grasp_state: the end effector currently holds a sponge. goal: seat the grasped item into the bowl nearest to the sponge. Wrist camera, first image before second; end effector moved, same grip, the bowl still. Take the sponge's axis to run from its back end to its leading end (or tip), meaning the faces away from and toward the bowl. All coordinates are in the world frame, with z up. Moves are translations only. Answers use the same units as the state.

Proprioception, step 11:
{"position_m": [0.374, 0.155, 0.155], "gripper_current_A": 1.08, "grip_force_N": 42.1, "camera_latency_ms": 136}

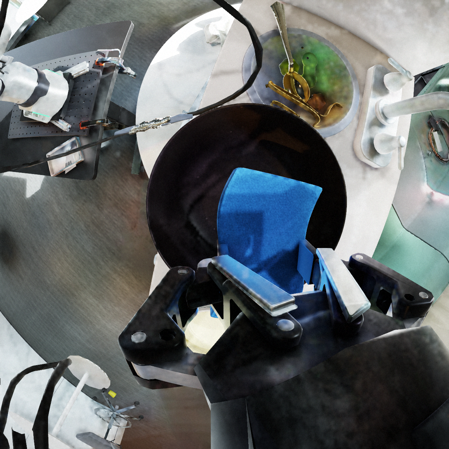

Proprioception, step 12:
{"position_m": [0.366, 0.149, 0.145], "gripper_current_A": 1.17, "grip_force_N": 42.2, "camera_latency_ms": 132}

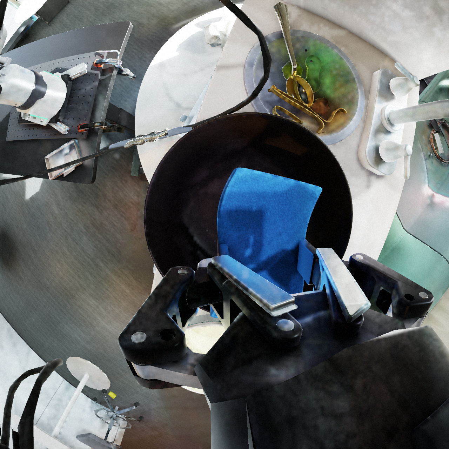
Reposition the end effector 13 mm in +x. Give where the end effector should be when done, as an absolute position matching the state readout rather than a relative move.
[0.379, 0.149, 0.145]
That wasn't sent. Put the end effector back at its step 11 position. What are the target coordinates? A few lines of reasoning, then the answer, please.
Now at [0.366, 0.149, 0.145]
Move by [0.008, 0.006, 0.010]
x: 0.366 + 0.008 = 0.374
y: 0.149 + 0.006 = 0.155
z: 0.145 + 0.010 = 0.155
=> [0.374, 0.155, 0.155]
